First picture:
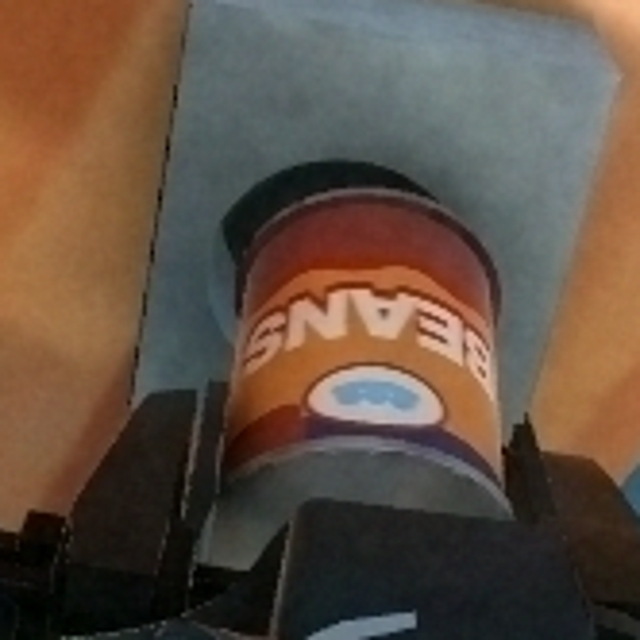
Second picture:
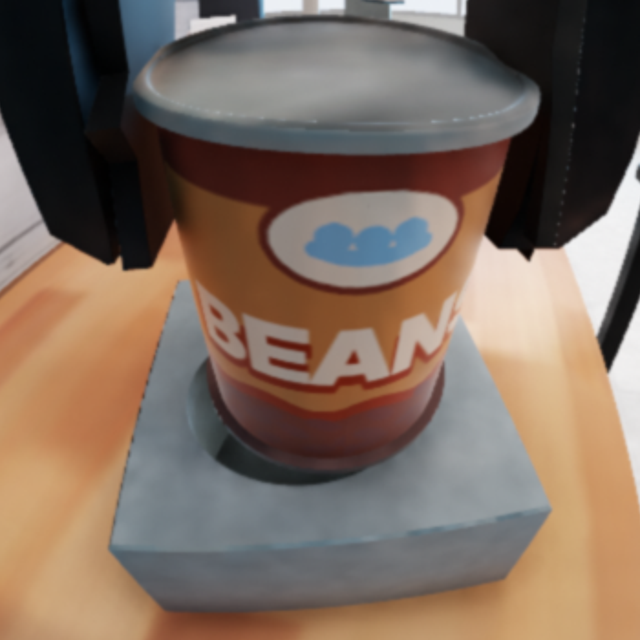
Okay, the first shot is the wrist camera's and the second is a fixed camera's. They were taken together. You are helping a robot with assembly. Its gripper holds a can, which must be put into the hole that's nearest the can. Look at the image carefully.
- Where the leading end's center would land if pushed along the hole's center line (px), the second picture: (326, 383)
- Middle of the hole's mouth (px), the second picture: (301, 387)
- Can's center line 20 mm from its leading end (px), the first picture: (364, 376)
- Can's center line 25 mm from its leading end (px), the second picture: (328, 265)
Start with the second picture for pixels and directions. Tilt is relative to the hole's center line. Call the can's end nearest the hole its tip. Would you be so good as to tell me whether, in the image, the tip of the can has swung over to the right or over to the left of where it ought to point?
It has swung 2° over to the left.
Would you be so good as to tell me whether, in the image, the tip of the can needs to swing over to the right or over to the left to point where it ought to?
It needs to swing 2° over to the right.
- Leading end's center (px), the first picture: (367, 296)
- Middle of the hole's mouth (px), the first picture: (338, 281)
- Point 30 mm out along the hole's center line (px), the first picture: (333, 370)
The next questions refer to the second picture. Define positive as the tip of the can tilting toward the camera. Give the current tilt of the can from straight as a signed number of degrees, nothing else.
-12
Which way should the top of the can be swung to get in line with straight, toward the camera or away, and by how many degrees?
Away from the camera, 12°
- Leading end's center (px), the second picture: (326, 364)
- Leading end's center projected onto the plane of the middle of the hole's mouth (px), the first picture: (367, 283)
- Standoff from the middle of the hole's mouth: 4.9 mm
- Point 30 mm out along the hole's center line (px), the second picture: (290, 251)
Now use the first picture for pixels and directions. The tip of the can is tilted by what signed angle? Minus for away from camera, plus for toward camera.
+12°
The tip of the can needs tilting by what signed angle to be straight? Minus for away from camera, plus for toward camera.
-12°
